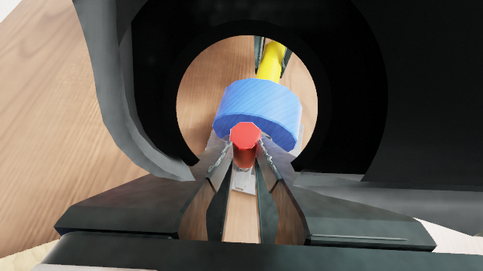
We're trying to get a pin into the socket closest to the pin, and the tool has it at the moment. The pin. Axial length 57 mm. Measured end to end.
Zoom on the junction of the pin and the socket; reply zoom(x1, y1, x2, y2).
zoom(210, 120, 310, 220)
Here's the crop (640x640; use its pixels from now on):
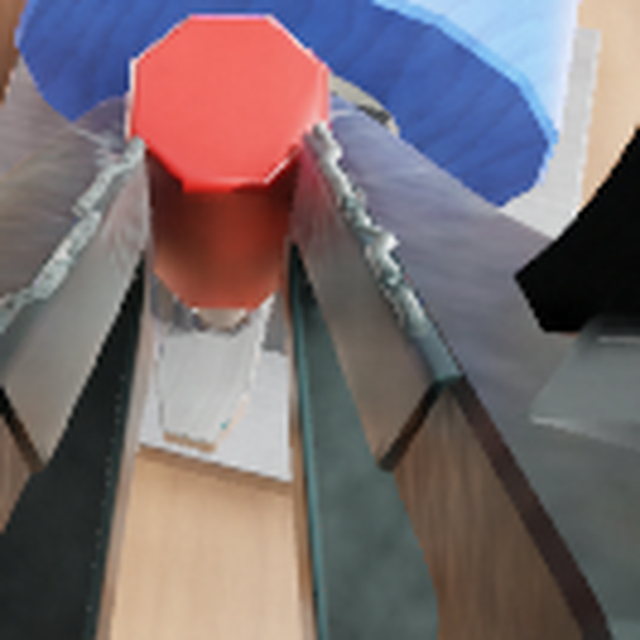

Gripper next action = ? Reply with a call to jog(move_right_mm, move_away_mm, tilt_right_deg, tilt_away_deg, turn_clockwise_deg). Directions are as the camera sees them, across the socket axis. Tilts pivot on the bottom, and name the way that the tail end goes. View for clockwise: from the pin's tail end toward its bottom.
jog(0.0, 2.7, 0, 0, 0)
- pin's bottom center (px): (221, 318)
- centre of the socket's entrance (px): (222, 298)
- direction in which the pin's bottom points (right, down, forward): [0.00, 0.45, 0.89]
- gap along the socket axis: 0.7 mm
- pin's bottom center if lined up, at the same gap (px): (222, 296)
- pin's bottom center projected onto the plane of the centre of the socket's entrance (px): (221, 320)
